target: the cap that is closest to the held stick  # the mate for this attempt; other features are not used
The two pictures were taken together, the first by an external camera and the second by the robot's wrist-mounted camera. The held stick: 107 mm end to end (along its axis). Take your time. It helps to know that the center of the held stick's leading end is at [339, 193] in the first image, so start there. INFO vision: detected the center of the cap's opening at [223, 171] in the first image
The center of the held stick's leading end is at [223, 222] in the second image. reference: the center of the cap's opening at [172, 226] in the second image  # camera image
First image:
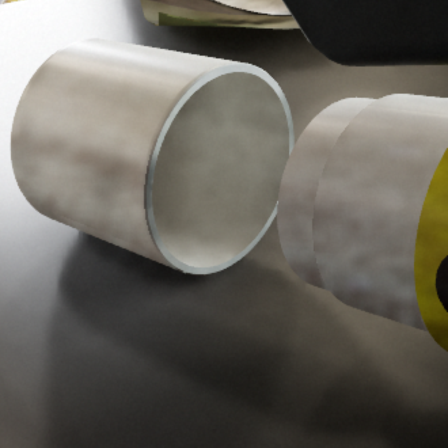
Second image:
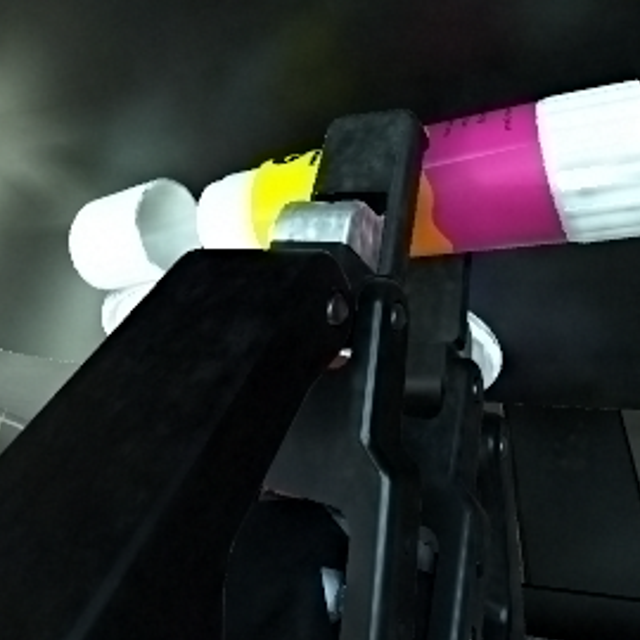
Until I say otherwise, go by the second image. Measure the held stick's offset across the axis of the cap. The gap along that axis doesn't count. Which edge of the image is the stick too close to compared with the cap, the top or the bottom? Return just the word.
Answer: bottom
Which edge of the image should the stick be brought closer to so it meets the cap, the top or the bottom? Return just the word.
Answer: top
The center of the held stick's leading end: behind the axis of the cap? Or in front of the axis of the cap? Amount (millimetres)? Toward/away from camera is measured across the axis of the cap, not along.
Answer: 1 mm in front
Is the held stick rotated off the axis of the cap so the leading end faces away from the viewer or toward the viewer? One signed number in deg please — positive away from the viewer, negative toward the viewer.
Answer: 1
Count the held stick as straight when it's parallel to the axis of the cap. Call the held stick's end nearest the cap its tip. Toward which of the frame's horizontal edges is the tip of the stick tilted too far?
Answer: Toward the top edge
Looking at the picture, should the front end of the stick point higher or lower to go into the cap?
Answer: lower
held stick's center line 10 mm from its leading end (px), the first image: [412, 208]
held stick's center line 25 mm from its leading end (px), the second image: [296, 210]
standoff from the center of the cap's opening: 20 mm
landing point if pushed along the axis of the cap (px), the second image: [172, 235]
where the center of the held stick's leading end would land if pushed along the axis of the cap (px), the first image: [216, 159]
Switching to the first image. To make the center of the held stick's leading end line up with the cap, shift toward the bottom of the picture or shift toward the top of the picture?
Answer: down
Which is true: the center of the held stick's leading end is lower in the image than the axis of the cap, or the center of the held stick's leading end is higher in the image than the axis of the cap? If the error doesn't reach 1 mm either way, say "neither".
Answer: higher
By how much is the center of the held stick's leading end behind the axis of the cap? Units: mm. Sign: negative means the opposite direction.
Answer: -2
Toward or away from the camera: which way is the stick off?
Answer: Toward the camera
